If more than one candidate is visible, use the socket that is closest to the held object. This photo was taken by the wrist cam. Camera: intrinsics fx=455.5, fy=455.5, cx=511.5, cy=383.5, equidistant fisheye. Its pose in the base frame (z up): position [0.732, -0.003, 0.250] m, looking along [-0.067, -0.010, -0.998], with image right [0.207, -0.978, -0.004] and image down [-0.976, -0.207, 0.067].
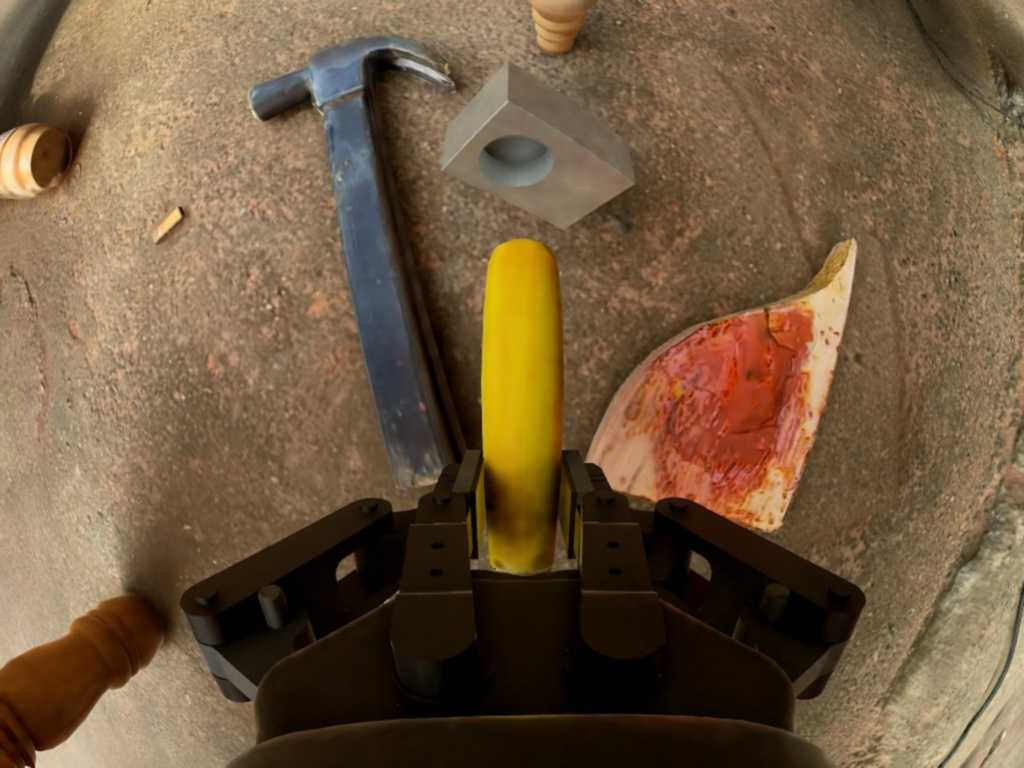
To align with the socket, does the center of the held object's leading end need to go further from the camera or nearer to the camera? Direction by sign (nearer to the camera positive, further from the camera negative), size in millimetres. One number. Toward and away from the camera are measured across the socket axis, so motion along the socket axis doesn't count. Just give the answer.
+11

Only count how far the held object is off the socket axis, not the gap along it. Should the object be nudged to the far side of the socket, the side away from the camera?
No

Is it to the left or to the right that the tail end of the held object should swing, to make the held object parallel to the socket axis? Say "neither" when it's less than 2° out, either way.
neither

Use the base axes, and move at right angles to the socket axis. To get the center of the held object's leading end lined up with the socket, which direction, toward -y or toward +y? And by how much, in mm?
+y, 3 mm

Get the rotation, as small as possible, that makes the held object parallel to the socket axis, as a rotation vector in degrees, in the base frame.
[-2, 10, 0]

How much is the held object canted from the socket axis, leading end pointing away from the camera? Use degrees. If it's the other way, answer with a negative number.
-10

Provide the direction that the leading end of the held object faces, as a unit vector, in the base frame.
[0.96, 0.20, -0.21]

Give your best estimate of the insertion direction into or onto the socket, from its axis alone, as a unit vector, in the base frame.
[0.91, 0.19, -0.37]
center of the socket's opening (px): x=516, y=162
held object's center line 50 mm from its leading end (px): x=522, y=382
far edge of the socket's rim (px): x=516, y=186
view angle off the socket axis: 44°
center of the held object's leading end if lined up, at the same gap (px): x=516, y=227
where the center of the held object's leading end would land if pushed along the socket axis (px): x=522, y=181
